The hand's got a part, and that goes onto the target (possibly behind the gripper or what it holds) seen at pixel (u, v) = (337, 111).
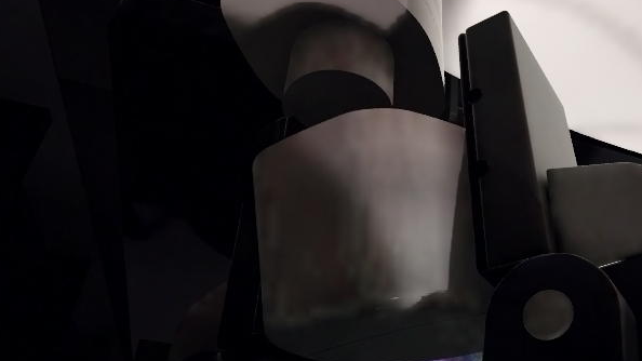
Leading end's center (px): [402, 187]
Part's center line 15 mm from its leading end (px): [419, 292]
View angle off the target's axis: 47°
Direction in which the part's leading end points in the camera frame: [-0.14, -0.91, 0.38]
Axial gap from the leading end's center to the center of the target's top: 18.4 mm
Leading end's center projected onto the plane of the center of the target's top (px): [403, 93]
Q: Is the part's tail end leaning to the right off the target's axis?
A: Yes
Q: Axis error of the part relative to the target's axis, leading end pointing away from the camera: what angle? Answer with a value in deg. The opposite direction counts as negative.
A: -12
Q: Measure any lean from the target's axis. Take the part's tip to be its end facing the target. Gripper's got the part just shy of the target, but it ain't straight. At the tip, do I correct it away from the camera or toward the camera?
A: Away
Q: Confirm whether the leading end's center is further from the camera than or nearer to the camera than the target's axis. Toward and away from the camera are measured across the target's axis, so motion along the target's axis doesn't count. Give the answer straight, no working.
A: Nearer
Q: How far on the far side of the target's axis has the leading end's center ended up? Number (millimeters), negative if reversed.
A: -5.1
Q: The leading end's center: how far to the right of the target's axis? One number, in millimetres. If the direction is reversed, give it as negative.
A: 10.4
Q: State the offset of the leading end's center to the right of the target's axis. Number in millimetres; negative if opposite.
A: 10.4
